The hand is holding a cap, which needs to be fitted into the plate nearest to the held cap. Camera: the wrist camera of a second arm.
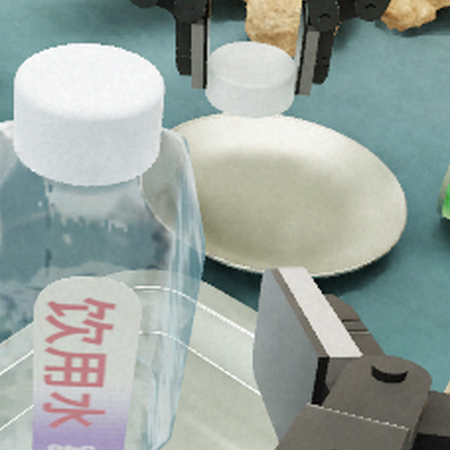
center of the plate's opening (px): [275, 183]
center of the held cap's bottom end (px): [249, 94]
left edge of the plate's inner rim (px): [147, 159]
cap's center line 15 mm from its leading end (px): [252, 65]
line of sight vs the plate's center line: 55 deg
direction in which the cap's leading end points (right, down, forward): [0.03, 0.84, 0.54]
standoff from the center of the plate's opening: 52.3 mm
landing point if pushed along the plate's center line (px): [233, 188]

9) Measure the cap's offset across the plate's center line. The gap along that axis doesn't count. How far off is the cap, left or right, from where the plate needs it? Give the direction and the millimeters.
19.7 mm left

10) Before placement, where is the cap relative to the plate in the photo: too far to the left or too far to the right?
It's too far to the left.

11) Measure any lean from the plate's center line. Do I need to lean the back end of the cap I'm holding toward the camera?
No.

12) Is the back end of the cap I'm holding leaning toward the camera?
Yes.

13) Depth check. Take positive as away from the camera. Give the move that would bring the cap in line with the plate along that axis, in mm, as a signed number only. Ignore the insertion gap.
+10.7
